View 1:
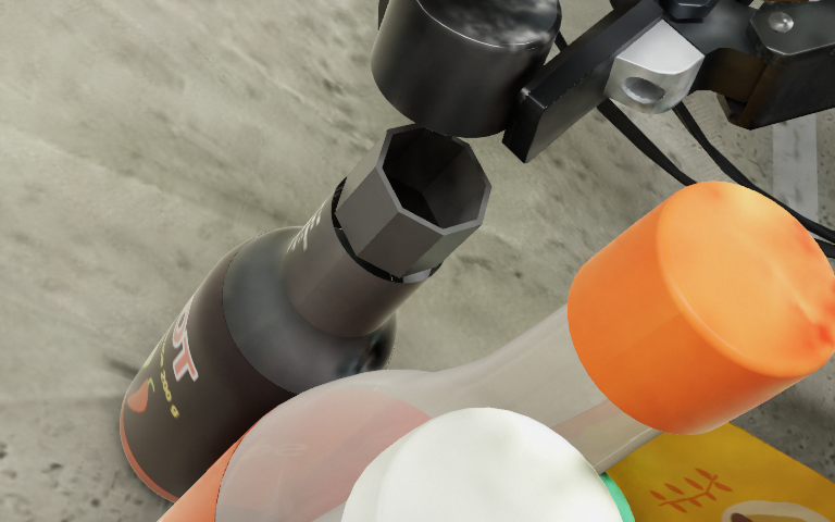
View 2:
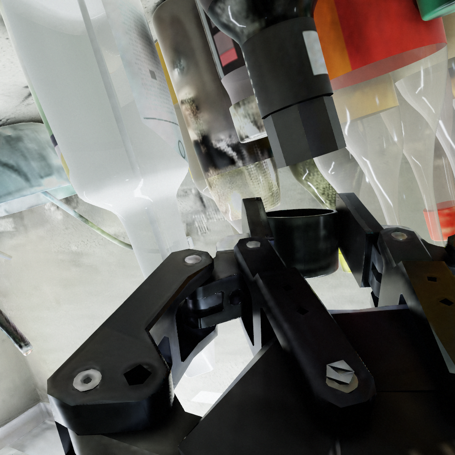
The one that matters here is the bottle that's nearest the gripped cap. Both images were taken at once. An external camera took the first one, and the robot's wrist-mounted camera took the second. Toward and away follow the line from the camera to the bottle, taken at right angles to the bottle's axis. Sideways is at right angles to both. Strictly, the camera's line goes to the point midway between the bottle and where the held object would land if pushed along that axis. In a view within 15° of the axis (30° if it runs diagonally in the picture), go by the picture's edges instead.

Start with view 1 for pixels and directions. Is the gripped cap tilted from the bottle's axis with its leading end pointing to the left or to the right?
Right
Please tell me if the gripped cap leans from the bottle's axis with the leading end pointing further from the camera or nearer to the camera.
Nearer
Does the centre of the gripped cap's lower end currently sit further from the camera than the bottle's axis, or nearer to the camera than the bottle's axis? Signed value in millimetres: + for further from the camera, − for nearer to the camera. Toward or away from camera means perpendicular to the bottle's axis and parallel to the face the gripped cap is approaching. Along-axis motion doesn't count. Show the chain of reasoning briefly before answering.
View 1: leading end at [447, 79], bottle at [435, 176]
View 2: leading end at [296, 212], bottle at [311, 158]
Let g be the gap along the axis, d the offset away from view 1's camera, and s the offset to the right in view 1
s ≈ -11.8 mm
In view 1 it looks 16.0 mm out along the axis: 0.69 g + 0.73 d + 0.02 s = 16.0
In view 2 it looks 19.2 mm out along the axis: 1.0 g + 0.02 d = 19.2
Solving: g = 19.1 mm, d = 4.2 mm
Answer: 4.2
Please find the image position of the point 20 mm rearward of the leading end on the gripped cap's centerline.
[479, 5]
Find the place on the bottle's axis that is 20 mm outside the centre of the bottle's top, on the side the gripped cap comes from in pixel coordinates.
[481, 127]
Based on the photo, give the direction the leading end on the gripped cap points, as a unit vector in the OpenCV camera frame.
[-0.30, 0.62, 0.73]
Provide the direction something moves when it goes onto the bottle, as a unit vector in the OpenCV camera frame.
[-0.46, 0.45, 0.76]
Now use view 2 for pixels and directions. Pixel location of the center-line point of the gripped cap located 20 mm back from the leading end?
[298, 259]
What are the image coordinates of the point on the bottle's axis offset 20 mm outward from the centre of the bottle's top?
[325, 204]
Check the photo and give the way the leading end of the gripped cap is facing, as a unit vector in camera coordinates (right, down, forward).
[-0.07, -0.99, -0.13]
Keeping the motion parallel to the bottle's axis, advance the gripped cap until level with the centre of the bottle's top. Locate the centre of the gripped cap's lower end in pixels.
[282, 167]
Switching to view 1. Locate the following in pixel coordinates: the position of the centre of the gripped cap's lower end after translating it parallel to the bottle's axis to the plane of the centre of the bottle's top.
[404, 128]
